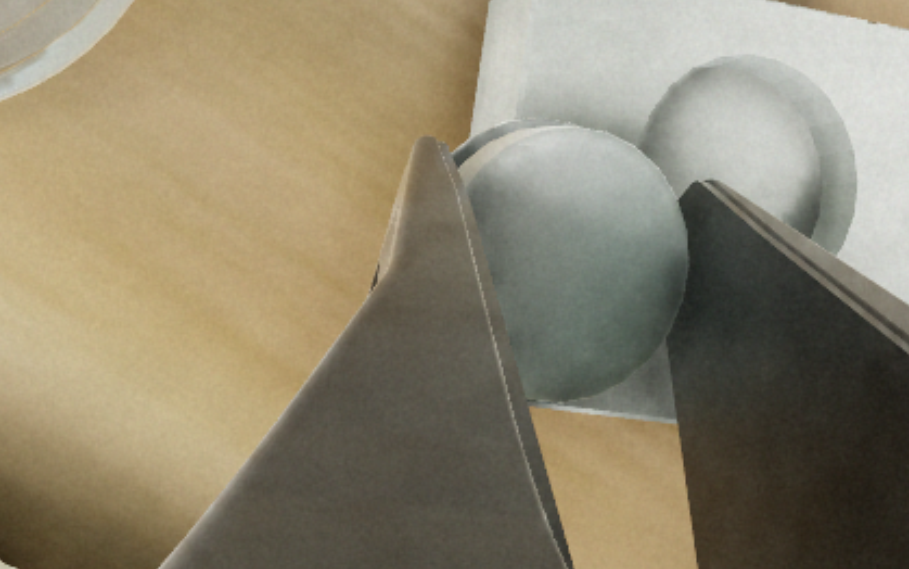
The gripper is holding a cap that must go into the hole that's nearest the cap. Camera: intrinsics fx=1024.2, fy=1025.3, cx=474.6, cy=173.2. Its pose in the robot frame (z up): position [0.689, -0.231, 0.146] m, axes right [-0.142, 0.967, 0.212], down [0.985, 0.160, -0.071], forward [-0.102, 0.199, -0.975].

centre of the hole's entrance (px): [749, 179]
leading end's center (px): [530, 250]
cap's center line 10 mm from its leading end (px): [560, 263]
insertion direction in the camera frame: [-0.21, 0.07, 0.97]
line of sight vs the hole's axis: 27.5°
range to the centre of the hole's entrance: 13.4 cm
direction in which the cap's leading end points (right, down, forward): [-0.27, -0.06, 0.96]
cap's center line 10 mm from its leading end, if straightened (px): [555, 251]
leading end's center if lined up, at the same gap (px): [759, 178]
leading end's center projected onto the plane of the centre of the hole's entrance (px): [524, 250]
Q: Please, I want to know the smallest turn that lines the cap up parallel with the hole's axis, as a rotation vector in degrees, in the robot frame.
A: [5, -7, 0]
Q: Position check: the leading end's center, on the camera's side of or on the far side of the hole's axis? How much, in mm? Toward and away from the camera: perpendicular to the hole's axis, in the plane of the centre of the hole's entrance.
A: 30 mm to the camera's side
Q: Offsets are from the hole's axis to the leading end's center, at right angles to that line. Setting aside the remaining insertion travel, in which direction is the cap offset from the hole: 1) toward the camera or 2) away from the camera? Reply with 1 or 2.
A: 1
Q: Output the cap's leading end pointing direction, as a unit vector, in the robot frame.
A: [-0.12, -0.08, -0.99]
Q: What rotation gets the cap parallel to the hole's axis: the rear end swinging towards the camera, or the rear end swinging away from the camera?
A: towards
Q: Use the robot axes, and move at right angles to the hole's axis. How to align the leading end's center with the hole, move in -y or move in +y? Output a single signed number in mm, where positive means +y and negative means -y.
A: 28
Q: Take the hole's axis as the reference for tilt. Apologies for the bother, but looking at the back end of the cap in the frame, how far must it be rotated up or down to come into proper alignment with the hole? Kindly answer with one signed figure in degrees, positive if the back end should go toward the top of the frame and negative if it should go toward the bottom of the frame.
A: +7.8°
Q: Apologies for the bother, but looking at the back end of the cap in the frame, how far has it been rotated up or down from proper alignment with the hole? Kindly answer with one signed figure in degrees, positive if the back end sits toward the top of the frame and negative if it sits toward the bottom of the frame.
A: -7.8°
